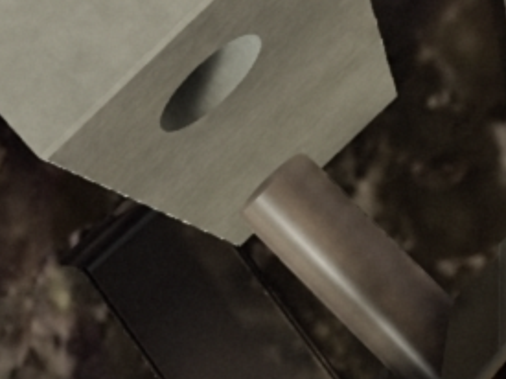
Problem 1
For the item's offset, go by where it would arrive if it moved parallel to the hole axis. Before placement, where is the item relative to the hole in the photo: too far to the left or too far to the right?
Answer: It's too far to the left.
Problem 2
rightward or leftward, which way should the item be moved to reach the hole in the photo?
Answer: rightward
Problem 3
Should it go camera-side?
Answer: Yes.
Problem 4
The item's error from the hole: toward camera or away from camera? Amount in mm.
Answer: Away from camera, 2.8 mm.
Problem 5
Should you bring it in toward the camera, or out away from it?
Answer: In toward the camera
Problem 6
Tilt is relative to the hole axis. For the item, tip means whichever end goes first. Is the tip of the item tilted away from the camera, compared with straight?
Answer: No
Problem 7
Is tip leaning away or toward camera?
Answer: toward
